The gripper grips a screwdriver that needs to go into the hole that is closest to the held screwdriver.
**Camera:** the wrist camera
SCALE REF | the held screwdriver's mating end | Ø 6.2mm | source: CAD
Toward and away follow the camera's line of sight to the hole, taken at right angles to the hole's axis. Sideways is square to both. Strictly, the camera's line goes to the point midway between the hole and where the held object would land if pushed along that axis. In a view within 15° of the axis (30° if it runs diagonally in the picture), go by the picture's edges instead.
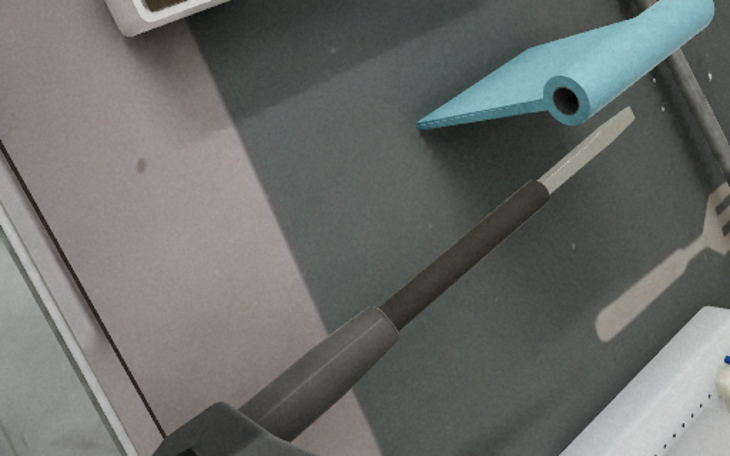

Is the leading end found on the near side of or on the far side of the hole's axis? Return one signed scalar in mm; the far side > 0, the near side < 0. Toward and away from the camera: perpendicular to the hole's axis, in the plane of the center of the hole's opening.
-13.8

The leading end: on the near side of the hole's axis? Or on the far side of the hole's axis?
Near side

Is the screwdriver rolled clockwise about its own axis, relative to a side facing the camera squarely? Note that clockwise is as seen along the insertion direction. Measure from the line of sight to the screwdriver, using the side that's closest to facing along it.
Yes

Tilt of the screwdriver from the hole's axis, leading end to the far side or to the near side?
Near side

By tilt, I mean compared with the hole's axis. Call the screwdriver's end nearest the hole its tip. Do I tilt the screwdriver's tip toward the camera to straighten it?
No.

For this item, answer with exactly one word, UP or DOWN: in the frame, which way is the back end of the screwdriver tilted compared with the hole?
DOWN

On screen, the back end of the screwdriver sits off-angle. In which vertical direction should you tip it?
Up
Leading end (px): [631, 112]
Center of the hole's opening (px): [565, 101]
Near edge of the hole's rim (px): [574, 93]
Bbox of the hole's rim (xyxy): [553, 87, 578, 114]
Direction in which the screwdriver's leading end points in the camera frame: [0.76, -0.62, 0.20]
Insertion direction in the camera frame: [0.73, -0.53, 0.44]
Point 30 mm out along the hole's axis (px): [485, 160]

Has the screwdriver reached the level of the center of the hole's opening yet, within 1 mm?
Yes
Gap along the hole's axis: 0.8 mm
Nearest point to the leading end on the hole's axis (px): [563, 102]
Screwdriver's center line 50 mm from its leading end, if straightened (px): [486, 230]
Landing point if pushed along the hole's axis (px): [633, 110]
